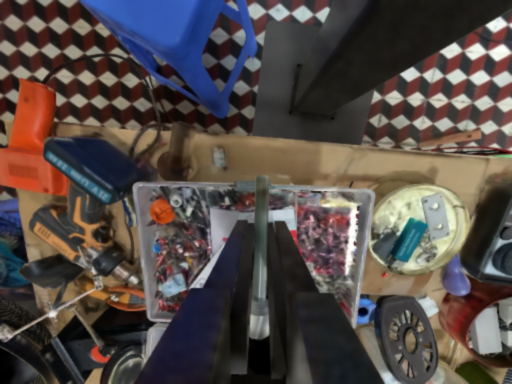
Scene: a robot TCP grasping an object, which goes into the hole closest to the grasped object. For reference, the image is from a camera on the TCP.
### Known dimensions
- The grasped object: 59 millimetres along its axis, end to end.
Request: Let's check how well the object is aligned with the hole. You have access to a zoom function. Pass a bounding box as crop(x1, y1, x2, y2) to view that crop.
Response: crop(160, 184, 360, 384)
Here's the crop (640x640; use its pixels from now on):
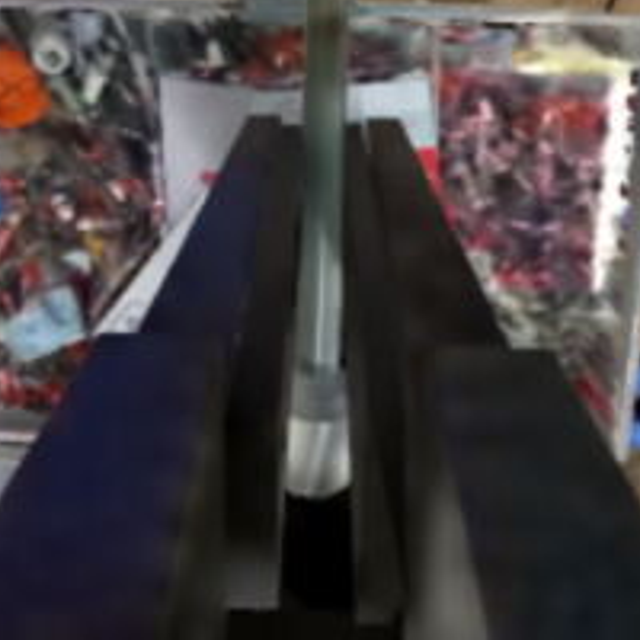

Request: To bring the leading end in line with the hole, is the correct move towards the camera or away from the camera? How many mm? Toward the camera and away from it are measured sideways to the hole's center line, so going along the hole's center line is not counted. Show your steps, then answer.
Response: Leading end at [310, 471], hole at [326, 551]
Gap along the axis ≈ 17.2 mm
Pushed straight in, it lands at [303, 587]
Its miss has a component of 38.6 px towards the camera
Scale that way ≈ 8.5 px/mm
Offset = 38.6 / 8.5 = 4.5 mm
Final answer: 4.5 mm away

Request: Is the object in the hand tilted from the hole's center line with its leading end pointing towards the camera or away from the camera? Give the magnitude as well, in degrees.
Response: 8 deg towards

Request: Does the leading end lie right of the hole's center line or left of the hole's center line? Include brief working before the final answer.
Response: Leading end at [310, 471], hole at [326, 551]
Gap along the axis ≈ 17.2 mm
Pushed straight in, it lands at [303, 587]
Its miss has a component of 20.2 px left
Scale that way ≈ 7.9 px/mm
Offset = 20.2 / 7.9 = 2.6 mm
Final answer: left
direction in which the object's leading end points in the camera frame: [-0.05, 1.00, 0.05]
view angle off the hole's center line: 38 deg
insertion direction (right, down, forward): [-0.05, 0.98, 0.20]
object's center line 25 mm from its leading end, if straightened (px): [321, 282]
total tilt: 8 deg
